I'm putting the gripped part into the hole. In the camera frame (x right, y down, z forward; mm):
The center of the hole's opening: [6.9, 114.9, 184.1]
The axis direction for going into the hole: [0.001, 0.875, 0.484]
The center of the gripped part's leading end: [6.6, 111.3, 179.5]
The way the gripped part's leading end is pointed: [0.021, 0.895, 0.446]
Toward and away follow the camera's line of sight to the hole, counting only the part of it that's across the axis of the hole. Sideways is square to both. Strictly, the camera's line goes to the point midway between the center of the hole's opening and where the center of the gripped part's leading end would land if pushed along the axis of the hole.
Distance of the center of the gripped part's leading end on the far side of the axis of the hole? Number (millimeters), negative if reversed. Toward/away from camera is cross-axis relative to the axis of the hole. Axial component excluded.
-2.3
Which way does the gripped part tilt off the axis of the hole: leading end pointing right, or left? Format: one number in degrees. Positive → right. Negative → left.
1
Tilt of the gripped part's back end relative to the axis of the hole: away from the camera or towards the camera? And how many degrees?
away, 2°
